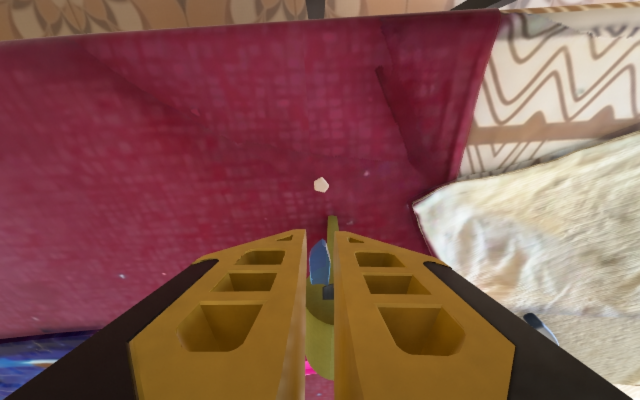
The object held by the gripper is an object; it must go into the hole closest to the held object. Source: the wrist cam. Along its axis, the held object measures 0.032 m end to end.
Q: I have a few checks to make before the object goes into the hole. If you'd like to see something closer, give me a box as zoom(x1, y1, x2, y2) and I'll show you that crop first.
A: zoom(280, 230, 380, 330)
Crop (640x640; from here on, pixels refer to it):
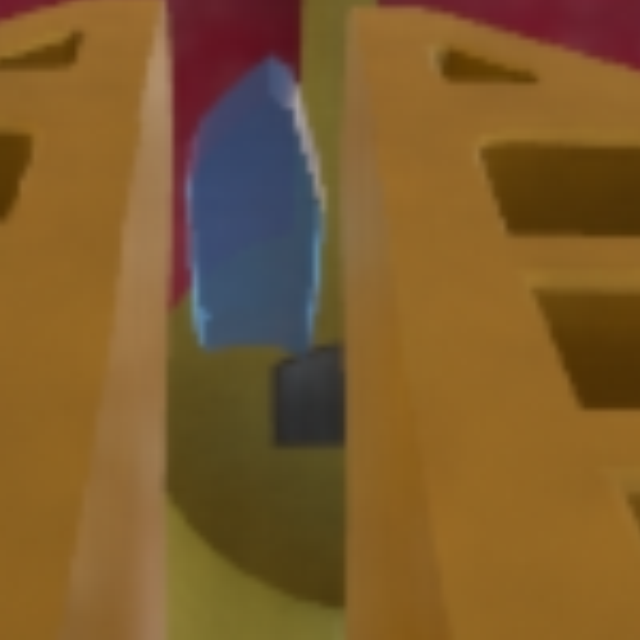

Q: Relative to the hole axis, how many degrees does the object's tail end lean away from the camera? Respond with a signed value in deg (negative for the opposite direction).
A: -18

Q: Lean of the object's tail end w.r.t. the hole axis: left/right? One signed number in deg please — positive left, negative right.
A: -1

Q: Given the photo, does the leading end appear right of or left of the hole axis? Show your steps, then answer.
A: Leading end at (255, 332), hole at (370, 391)
Gap along the axis ≈ 5.5 mm
Pushed straight in, it lands at (255, 385)
Its miss has a component of 114.8 px left
Scale that way ≈ 13.66 px/mm
Offset = 114.8 / 13.66 = 8.4 mm
So: left

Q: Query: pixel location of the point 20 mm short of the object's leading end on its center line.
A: (257, 190)

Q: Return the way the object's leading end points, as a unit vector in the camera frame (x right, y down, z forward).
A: [-0.01, 0.70, 0.71]

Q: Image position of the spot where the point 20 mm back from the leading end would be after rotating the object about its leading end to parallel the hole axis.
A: (256, 113)
